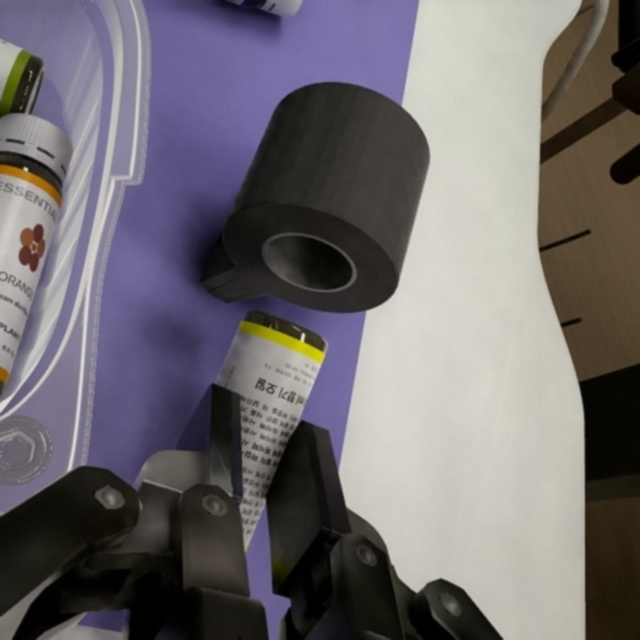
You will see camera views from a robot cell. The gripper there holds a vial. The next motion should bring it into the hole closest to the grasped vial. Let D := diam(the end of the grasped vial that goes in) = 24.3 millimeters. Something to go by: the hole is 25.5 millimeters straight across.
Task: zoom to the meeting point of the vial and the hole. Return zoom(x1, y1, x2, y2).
zoom(140, 180, 460, 500)
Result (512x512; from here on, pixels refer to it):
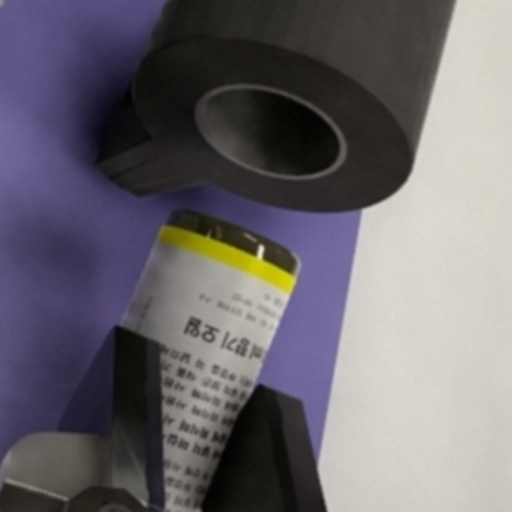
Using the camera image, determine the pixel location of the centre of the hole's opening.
[270, 134]
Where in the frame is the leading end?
[237, 233]
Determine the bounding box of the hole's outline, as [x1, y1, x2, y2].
[201, 89, 339, 175]
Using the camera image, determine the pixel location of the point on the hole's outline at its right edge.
[338, 158]
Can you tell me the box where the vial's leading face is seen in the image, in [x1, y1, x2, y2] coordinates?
[171, 205, 302, 260]
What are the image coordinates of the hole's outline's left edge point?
[201, 110]
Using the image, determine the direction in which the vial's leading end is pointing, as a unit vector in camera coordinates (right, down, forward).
[0.37, -0.92, 0.14]
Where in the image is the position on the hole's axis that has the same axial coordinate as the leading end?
[235, 233]
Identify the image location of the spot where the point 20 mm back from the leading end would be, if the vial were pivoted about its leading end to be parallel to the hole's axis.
[200, 340]
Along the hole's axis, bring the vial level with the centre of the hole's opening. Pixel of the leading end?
[271, 134]
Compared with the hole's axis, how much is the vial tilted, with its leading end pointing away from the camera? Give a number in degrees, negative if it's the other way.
-20
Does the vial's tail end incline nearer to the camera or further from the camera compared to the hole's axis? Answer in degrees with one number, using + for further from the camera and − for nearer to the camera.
20
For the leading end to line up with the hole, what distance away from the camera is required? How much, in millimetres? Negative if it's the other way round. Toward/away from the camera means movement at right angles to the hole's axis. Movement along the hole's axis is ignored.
0.2
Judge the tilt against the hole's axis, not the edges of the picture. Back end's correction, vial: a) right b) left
a
